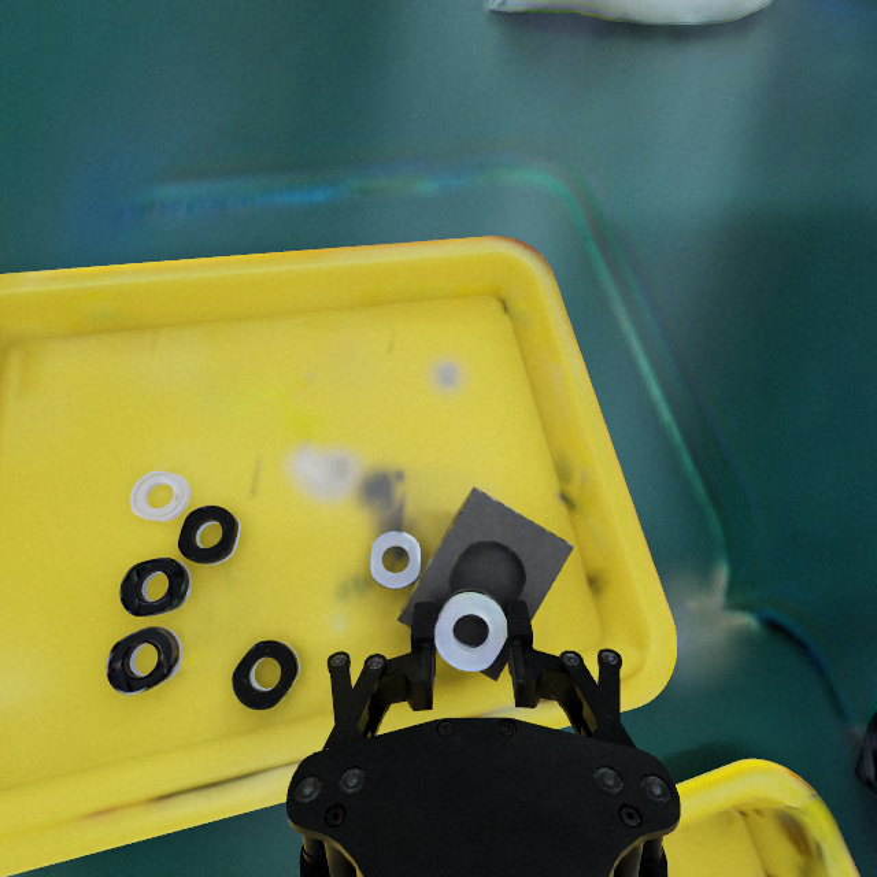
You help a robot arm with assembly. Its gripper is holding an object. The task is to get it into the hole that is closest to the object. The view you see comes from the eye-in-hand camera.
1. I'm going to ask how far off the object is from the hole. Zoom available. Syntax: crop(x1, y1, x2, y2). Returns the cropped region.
crop(370, 460, 630, 720)
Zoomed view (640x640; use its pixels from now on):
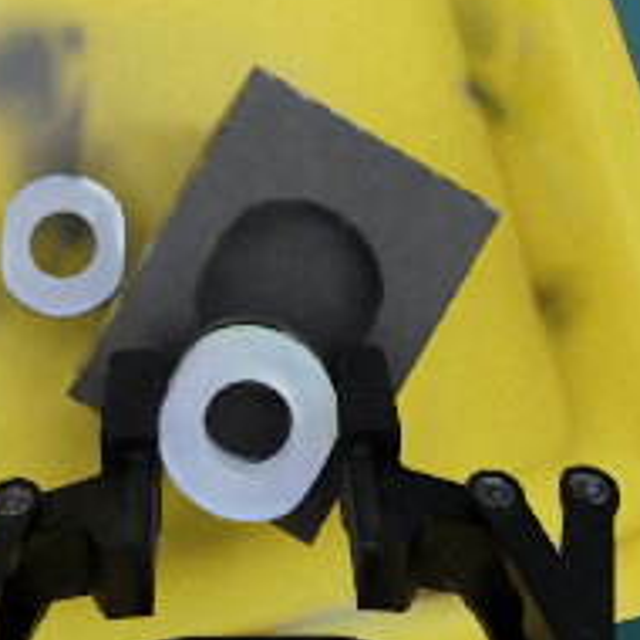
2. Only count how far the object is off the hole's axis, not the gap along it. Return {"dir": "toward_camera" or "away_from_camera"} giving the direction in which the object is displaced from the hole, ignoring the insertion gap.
{"dir": "away_from_camera"}
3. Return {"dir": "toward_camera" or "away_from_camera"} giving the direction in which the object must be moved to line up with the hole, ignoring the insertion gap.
{"dir": "toward_camera"}
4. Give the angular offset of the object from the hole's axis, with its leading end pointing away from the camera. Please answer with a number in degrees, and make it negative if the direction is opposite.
-1
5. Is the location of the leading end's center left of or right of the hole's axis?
Left
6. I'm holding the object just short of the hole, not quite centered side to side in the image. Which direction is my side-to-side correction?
Rightward.
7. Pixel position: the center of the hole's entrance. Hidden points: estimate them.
(287, 296)
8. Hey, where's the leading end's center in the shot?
(246, 403)
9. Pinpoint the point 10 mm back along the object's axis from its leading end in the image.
(248, 427)
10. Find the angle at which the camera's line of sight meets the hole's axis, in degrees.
14
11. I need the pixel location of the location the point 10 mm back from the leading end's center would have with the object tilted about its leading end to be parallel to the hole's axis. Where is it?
(247, 427)
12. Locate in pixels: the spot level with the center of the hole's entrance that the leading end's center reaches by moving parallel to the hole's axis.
(245, 395)
